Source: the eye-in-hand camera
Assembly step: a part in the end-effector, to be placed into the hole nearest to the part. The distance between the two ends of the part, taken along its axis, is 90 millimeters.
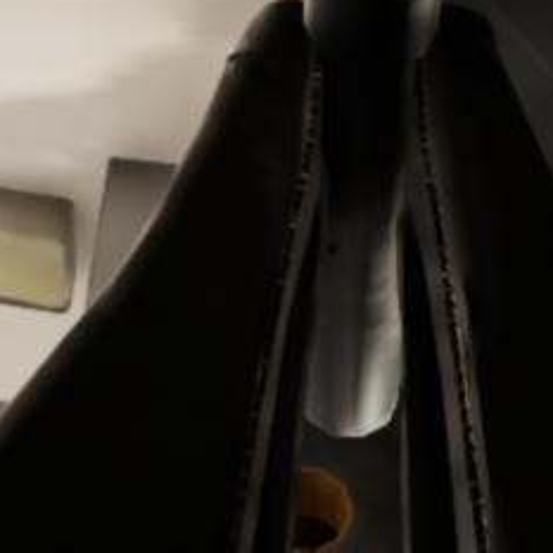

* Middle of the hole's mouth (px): [302, 510]
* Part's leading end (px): [348, 397]

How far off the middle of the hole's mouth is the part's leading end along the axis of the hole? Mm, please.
Hard to tell from nearly end-on: probably 26 to 45 mm. A side view would settle it.
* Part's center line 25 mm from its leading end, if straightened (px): [357, 317]
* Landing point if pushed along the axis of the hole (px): [339, 474]
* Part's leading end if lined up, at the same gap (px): [303, 441]

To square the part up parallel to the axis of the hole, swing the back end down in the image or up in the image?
Down

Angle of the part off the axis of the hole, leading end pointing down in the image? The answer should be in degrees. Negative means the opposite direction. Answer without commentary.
11.1

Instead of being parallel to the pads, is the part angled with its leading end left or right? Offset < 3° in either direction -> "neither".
neither

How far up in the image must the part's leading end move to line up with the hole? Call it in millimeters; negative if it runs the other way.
-5.0

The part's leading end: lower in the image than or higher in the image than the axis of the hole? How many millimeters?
Higher, 5.0 mm
